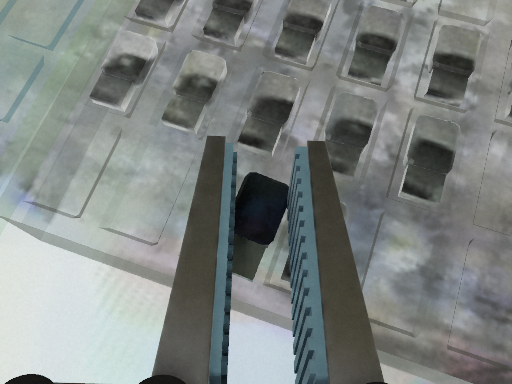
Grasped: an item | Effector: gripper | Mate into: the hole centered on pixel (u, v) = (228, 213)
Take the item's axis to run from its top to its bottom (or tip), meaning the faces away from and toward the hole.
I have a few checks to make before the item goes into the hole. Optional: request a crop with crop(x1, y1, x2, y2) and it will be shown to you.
crop(150, 120, 400, 370)
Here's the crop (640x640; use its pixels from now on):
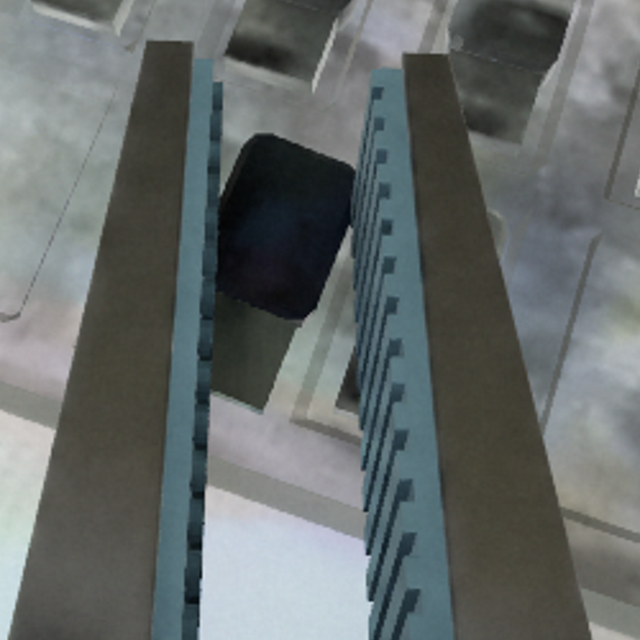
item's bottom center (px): [260, 277]
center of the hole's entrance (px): [200, 240]
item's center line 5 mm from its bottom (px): [261, 267]
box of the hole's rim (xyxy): [72, 95, 321, 399]
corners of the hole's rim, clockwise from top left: [176, 95], [321, 140], [227, 399], [72, 346]
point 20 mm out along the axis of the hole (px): [184, 182]
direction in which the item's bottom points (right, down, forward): [-0.03, 0.29, 0.96]
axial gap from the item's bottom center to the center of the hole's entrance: 7.7 mm
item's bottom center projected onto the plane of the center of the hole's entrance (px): [263, 295]
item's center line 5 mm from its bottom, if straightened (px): [258, 264]
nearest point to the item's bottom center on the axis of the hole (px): [194, 220]

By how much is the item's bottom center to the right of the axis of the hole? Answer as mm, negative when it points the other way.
+6.0

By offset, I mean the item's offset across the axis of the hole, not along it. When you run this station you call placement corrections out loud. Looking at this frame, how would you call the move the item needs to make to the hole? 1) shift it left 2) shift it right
1

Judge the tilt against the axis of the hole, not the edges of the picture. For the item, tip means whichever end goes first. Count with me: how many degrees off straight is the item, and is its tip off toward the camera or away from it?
4.8 degrees, away from the camera.

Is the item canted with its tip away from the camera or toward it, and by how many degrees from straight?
Tip away from the camera, 4.8°

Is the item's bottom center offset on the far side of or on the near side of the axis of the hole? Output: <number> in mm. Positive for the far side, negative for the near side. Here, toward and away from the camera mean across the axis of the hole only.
-8.5

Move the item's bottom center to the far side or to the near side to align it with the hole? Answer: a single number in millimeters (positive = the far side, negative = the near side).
+8.5

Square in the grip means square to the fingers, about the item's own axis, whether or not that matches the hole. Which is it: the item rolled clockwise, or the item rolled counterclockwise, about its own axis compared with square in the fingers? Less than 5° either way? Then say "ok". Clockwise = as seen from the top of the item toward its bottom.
clockwise

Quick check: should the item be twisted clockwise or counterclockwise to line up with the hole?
counterclockwise
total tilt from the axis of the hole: 5.5°
